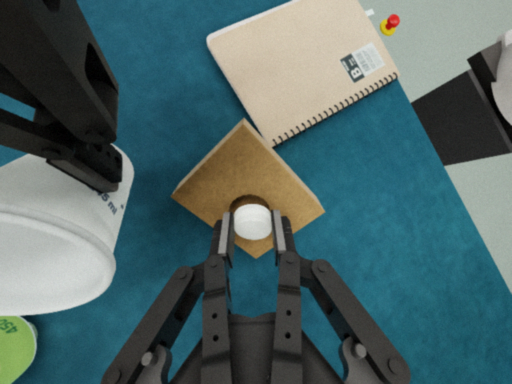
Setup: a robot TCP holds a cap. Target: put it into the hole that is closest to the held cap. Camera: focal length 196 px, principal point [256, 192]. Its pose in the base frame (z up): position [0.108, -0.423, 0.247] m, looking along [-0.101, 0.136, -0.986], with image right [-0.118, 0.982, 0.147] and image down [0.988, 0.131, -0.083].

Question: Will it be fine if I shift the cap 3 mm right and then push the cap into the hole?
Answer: No. That move goes the wrong way. Tilt the cap's tail end 15° towards the camera, pivoting on its leading end. Move the cap 3 mm left. Then push it straight in.

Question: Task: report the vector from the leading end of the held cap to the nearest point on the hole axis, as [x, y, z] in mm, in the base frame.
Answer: [1.0, -2.5, -0.7]
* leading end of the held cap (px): [252, 215]
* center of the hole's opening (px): [249, 212]
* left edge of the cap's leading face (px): [233, 215]
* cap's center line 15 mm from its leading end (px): [252, 230]
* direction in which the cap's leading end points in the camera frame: [-0.02, -0.71, 0.71]
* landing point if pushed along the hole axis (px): [252, 211]
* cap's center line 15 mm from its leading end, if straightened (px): [252, 227]
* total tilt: 15°
